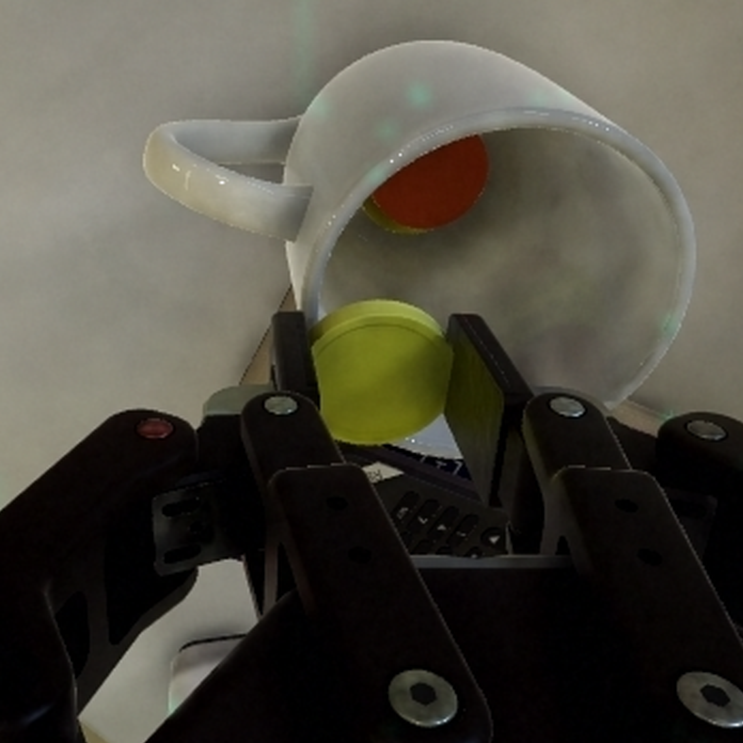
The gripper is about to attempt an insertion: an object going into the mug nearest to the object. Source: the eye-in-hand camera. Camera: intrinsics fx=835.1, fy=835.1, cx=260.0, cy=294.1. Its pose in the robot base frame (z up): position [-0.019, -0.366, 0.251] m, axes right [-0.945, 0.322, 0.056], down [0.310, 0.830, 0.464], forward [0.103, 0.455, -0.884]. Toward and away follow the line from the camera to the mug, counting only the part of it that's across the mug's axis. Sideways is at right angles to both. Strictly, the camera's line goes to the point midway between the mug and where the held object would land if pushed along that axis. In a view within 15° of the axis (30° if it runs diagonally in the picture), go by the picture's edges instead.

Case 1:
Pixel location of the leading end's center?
(372, 366)
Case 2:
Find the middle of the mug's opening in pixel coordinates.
(499, 305)
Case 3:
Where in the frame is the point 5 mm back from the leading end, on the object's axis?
(375, 381)
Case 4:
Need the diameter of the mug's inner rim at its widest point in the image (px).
379
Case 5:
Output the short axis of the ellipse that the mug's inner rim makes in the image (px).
304
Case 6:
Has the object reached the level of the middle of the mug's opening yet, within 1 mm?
no
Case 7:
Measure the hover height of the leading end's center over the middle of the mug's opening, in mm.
5.5
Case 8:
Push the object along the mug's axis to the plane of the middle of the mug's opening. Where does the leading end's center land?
(367, 352)
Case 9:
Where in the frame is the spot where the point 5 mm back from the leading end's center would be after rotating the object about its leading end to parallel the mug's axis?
(376, 380)
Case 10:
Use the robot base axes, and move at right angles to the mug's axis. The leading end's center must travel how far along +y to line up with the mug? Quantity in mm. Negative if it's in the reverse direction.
-1.4
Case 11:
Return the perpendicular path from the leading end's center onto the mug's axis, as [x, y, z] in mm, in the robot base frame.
[-28.9, -1.4, 0.0]
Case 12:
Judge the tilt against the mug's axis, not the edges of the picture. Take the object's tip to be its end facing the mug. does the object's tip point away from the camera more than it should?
no
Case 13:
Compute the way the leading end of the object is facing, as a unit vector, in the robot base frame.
[-0.04, -0.04, -1.00]
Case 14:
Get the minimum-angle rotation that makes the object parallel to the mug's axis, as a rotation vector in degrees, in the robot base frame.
[3, -2, 0]
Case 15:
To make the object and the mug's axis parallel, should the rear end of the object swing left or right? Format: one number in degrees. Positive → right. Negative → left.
3
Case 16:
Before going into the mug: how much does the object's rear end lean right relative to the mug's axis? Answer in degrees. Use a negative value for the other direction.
-3
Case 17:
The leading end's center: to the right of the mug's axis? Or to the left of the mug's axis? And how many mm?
28.8 mm left
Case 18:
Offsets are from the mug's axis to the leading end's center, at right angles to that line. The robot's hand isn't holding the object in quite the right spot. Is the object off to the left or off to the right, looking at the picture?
It's off to the left.
